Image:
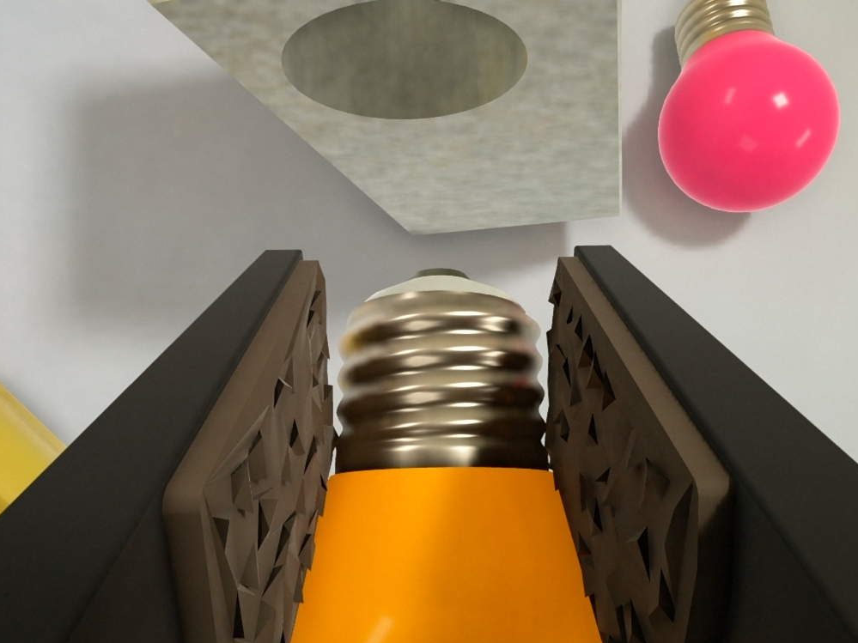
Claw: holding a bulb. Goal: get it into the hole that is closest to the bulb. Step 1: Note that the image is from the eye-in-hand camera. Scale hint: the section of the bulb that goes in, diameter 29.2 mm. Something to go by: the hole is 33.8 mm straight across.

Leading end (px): (438,273)
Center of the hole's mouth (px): (405,68)
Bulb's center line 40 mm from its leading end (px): (444,612)
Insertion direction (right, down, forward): [-0.03, -0.99, 0.13]
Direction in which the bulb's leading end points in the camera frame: [-0.01, -0.97, 0.26]
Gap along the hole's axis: 30.3 mm
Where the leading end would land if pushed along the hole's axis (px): (432,46)
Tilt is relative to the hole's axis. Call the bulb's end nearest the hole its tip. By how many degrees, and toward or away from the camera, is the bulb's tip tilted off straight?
8 degrees, away from the camera.
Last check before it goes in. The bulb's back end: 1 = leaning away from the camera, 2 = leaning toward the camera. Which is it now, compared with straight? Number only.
2
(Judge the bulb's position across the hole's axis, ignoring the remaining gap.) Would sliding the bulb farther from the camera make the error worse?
No
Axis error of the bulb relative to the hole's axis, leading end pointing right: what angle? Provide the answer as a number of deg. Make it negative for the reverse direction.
+1
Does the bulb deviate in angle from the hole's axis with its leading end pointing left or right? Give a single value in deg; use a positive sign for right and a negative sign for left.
+1
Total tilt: 8 degrees
